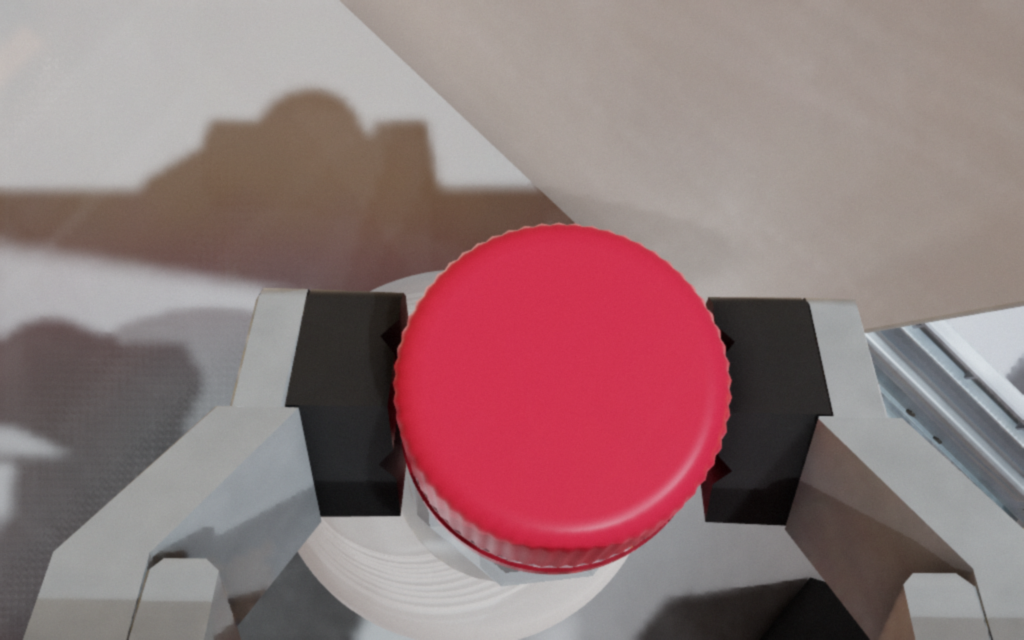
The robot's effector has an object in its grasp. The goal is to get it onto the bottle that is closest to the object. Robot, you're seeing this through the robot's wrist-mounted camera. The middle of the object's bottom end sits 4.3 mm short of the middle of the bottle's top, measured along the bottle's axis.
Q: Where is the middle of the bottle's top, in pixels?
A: (537, 468)

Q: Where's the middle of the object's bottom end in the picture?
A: (551, 422)

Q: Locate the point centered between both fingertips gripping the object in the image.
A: (554, 326)

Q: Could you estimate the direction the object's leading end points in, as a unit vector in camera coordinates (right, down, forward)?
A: [-0.02, 0.27, 0.96]

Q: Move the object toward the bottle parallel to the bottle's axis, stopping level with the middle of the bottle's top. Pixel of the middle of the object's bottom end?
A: (543, 423)

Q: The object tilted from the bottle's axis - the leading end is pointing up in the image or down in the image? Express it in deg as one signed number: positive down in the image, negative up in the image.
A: 11

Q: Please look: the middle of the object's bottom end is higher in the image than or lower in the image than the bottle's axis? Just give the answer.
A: Higher

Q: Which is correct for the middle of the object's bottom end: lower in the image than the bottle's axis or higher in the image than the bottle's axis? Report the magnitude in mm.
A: 4.9 mm higher
